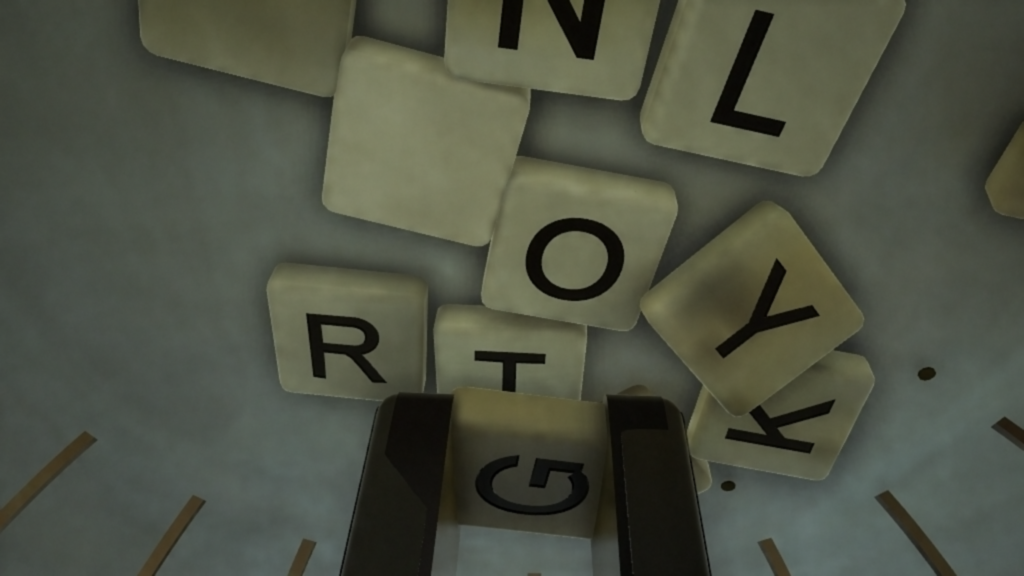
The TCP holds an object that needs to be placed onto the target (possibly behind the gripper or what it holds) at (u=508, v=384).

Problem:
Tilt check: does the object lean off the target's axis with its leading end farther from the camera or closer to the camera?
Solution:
Closer
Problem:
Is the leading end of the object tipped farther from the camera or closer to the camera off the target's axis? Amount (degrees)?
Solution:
4 degrees closer
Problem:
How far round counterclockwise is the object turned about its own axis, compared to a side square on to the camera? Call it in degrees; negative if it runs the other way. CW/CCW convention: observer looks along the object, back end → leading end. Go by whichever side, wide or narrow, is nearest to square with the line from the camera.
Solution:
-8
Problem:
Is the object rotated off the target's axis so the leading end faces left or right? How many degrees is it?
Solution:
1 degree left
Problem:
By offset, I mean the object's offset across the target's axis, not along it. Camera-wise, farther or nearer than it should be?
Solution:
Nearer
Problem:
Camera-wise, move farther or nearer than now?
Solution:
Farther
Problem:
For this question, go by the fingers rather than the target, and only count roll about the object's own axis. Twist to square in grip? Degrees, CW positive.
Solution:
-7°
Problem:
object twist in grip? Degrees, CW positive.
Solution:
+7°
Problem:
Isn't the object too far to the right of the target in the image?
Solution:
Yes
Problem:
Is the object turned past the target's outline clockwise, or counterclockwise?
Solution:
clockwise
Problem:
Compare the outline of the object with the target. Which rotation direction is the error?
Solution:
Clockwise
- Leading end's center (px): (531,449)
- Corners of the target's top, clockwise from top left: (431,325), (589,332), (577,438), (437,430)
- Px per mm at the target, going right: 7.9
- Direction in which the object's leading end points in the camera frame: [0.04, -0.67, 0.74]
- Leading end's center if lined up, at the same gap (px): (501,483)
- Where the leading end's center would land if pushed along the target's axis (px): (535,351)
